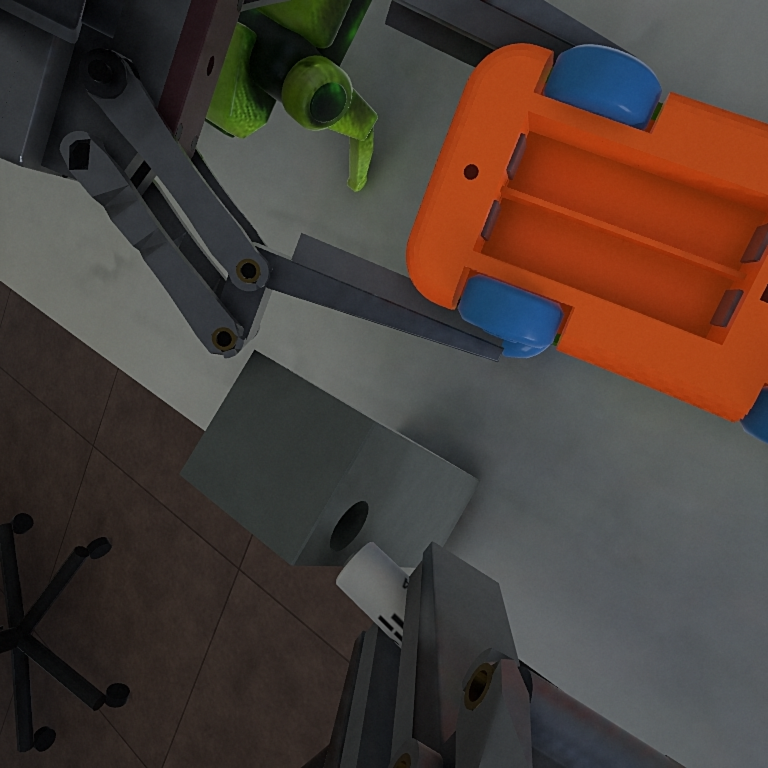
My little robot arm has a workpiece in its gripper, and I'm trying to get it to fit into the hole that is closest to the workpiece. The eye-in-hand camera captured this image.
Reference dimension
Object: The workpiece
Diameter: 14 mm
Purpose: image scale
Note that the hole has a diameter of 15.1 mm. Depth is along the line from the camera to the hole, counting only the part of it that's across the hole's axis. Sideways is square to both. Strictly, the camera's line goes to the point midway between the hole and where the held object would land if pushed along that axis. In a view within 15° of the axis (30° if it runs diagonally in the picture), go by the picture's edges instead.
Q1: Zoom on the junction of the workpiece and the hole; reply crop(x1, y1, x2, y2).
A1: crop(290, 490, 460, 660)
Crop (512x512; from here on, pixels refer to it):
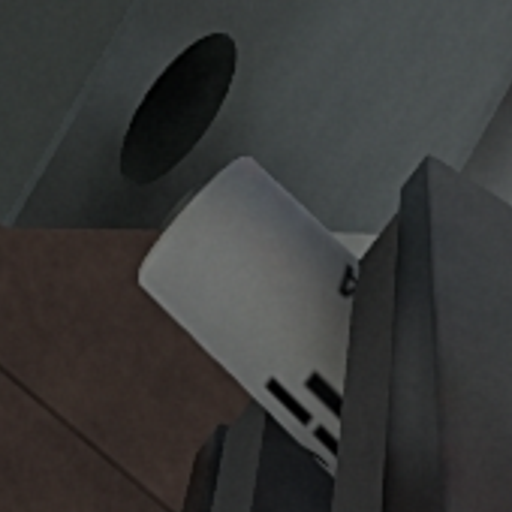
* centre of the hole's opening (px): [179, 109]
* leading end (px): [181, 205]
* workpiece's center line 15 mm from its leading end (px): [309, 329]
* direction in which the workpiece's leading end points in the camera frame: [-0.74, -0.61, 0.28]
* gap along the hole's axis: 3.6 mm
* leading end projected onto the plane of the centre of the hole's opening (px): [150, 182]
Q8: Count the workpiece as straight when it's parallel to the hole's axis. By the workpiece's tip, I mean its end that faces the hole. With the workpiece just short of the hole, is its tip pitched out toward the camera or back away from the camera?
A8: Out toward the camera
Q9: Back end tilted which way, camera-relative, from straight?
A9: Away from the camera.
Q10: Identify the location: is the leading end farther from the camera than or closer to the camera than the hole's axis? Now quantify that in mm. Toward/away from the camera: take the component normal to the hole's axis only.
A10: farther, 3.9 mm
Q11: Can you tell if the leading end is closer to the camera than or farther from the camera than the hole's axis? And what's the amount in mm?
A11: farther, 3.9 mm
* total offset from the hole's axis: 7.5 mm
